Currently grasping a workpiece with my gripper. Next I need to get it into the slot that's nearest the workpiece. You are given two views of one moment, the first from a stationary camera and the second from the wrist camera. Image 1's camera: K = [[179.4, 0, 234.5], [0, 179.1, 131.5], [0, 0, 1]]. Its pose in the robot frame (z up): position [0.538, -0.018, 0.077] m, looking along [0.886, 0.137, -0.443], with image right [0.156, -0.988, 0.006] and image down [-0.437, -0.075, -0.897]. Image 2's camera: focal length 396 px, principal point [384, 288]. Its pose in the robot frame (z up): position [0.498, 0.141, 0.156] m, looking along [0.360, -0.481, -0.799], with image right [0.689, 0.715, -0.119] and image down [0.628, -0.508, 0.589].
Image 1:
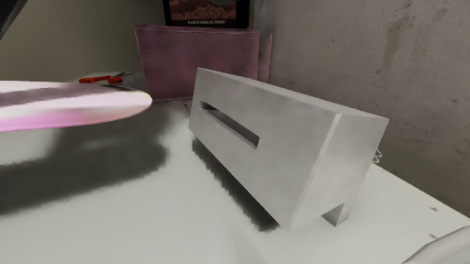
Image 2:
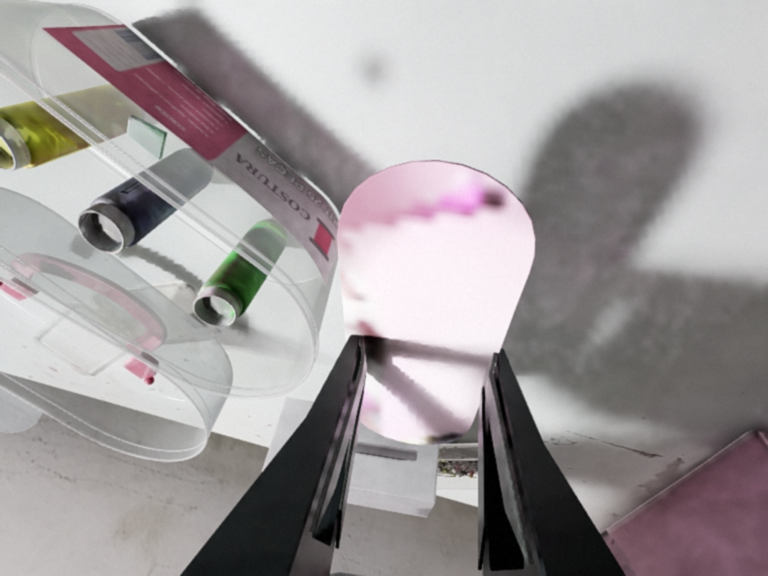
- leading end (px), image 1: [150, 97]
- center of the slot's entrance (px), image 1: [222, 118]
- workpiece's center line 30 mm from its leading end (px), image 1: [57, 99]
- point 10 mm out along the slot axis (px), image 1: [202, 118]
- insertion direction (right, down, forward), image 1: [0.80, -0.01, 0.60]
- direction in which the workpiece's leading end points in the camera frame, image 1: [0.81, -0.13, 0.57]
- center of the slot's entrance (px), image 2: [365, 448]
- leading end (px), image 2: [406, 441]
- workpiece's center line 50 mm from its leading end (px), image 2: [414, 378]
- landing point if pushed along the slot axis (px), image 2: [402, 459]
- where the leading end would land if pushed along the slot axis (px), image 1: [205, 102]
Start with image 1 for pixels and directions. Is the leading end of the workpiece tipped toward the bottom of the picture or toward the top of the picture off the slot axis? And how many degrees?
up, 7°
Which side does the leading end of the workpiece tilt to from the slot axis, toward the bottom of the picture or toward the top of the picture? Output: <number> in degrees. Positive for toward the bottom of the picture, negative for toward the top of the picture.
-7
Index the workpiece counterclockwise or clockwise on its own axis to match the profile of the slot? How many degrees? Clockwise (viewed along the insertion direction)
counterclockwise, 2°
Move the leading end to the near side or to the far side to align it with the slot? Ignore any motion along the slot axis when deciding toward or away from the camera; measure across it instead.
near side
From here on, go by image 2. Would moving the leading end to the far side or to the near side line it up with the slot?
far side
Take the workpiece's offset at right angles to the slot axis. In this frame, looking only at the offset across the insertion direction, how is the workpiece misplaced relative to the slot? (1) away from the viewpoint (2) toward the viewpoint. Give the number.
2
